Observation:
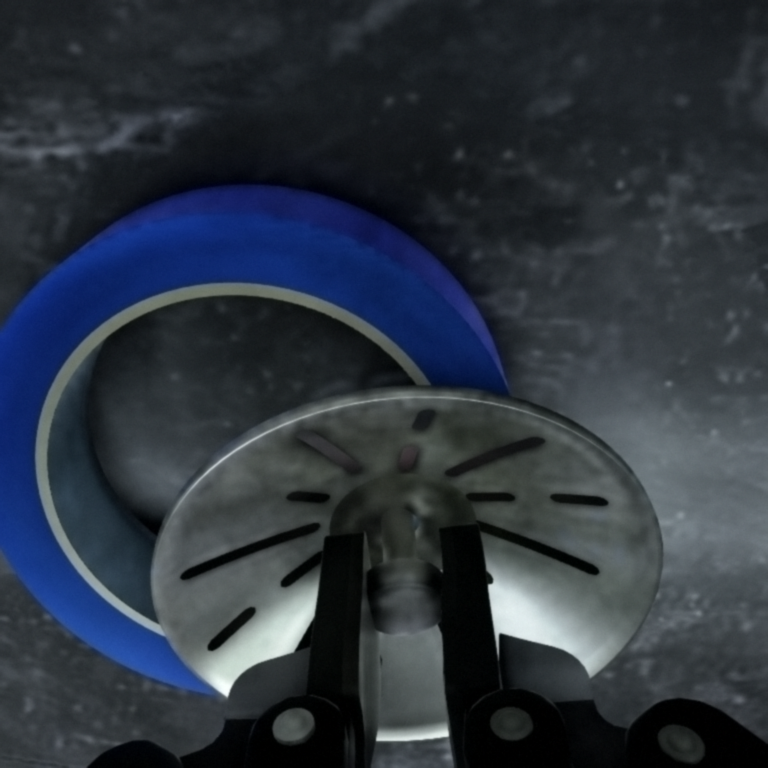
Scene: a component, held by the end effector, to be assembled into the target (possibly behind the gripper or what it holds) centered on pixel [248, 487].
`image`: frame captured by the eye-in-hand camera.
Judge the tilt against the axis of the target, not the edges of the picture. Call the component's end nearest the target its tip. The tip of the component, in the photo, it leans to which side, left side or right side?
left

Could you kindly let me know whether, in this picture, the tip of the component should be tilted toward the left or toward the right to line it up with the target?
The tip should be tilted toward the right.

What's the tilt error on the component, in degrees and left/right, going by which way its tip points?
5° left

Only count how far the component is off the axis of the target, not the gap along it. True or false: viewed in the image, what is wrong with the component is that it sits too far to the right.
True

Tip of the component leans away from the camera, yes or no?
No

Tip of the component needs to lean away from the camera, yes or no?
Yes

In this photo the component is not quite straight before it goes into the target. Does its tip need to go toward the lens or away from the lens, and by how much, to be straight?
Away from the lens, 12°
